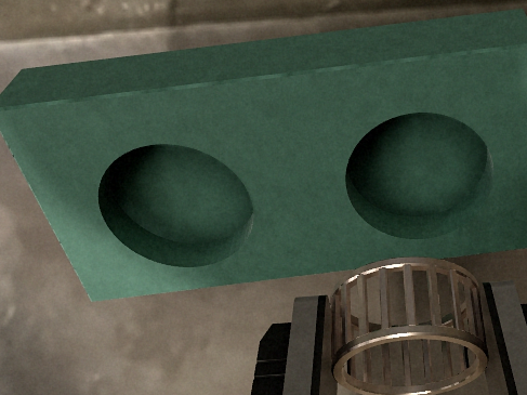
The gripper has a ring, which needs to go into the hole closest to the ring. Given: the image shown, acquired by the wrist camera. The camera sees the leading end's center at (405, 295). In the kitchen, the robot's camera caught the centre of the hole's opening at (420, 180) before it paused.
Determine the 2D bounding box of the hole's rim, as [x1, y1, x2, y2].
[345, 112, 493, 239]
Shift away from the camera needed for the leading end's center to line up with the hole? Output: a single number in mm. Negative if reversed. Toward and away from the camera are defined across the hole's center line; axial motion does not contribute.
-7
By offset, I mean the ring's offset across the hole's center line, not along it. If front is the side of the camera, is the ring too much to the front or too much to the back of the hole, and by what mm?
Too much to the back, 7 mm.
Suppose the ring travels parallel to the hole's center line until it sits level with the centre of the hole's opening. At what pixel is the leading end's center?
(396, 204)
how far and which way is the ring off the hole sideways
7 mm left
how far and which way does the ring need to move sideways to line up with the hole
7 mm right
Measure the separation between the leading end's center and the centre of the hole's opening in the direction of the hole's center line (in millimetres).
36 mm
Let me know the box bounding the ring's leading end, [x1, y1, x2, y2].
[330, 255, 478, 329]
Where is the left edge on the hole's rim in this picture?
(346, 188)
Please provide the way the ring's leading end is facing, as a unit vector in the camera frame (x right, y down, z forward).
[-0.08, -0.85, 0.52]
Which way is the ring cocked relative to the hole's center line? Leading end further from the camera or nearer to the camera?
nearer
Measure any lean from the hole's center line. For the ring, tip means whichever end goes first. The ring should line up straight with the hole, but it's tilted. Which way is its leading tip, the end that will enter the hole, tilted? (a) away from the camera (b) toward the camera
b
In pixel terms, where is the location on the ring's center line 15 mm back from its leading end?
(409, 356)
